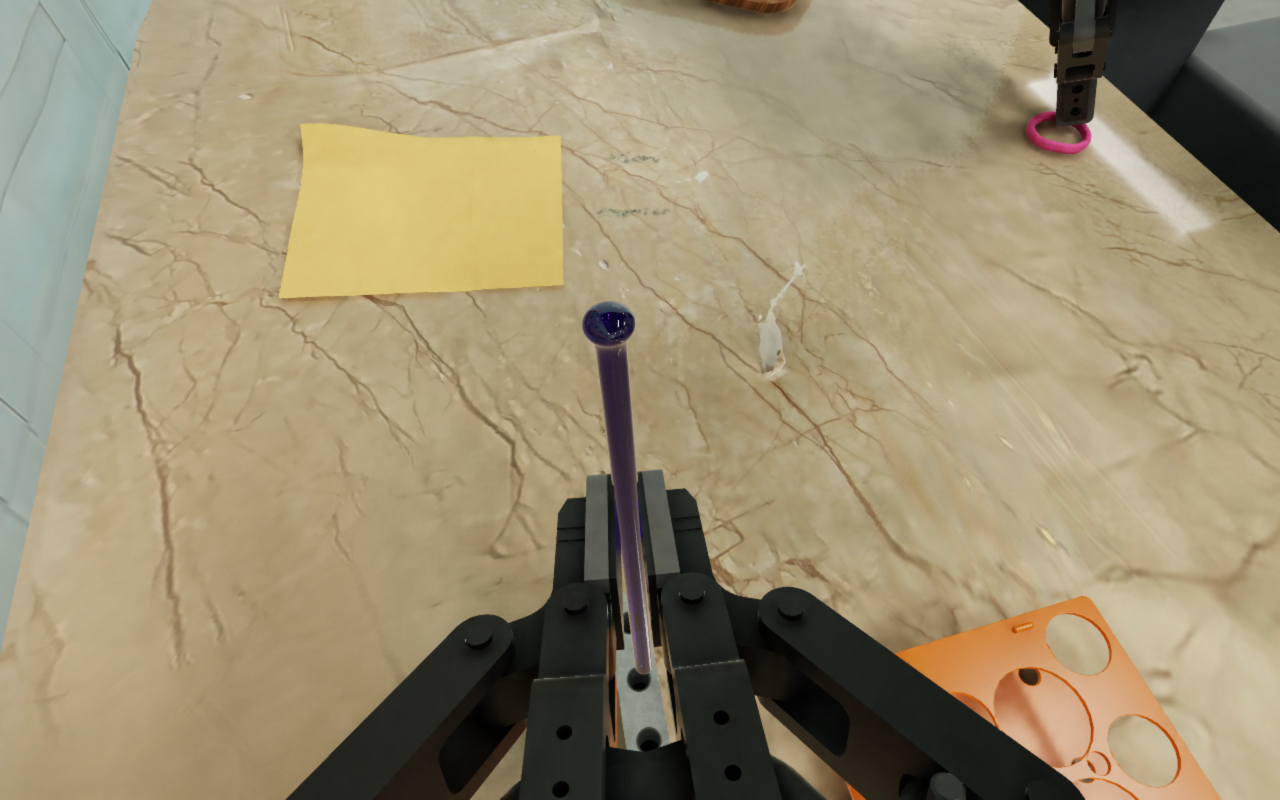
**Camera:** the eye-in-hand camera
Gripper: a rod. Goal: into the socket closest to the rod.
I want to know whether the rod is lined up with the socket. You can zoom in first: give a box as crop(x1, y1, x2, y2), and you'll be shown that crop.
crop(600, 620, 700, 720)
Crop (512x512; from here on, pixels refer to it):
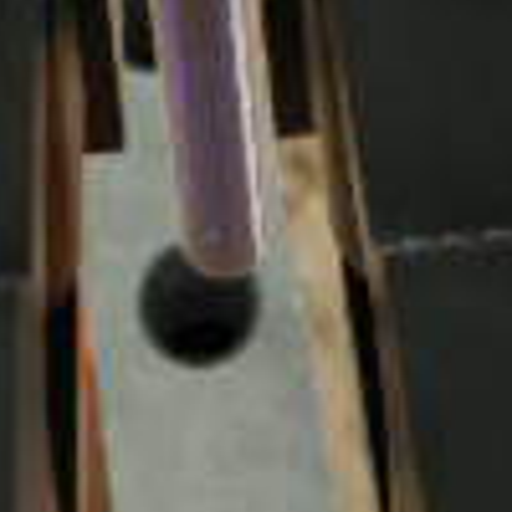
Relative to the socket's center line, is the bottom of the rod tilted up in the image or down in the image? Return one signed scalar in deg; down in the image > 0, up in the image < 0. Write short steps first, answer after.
Bottom at (226, 246)
30 mm back along its center line: (206, 47)
If it were straight, that would be at (217, 112)
The difference has a component of 67.0 px up in the image
At about 16.32 px/mm, that's 67.0 / 16.32 = 4.1 mm
Its tail end leans asin(4.1 / 30) = 8° that way, so its bottom points down in the image
Answer: 8
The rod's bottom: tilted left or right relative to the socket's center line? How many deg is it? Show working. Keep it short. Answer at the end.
Bottom at (226, 246)
30 mm back along its center line: (206, 47)
If it were straight, that would be at (217, 112)
The difference has a component of 11.6 px left
At about 16.26 px/mm, that's 11.6 / 16.26 = 0.7 mm
Its tail end leans asin(0.7 / 30) = 1° that way, so its bottom points right
Answer: right, 1 degree
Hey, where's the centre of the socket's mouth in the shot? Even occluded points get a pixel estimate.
(199, 302)
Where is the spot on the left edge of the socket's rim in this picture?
(145, 303)
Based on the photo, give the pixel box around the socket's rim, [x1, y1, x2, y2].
[145, 247, 253, 359]
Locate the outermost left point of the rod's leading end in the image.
(186, 246)
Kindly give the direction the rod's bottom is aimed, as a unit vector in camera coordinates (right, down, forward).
[0.05, 0.68, 0.73]
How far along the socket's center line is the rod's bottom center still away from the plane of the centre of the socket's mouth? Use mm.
Can't tell exactly when looking along the axis: roughly 0 to 22 mm. A look from the side would help.
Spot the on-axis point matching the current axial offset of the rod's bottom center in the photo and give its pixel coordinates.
(194, 252)
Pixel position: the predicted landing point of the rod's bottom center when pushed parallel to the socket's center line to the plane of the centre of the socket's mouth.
(230, 296)
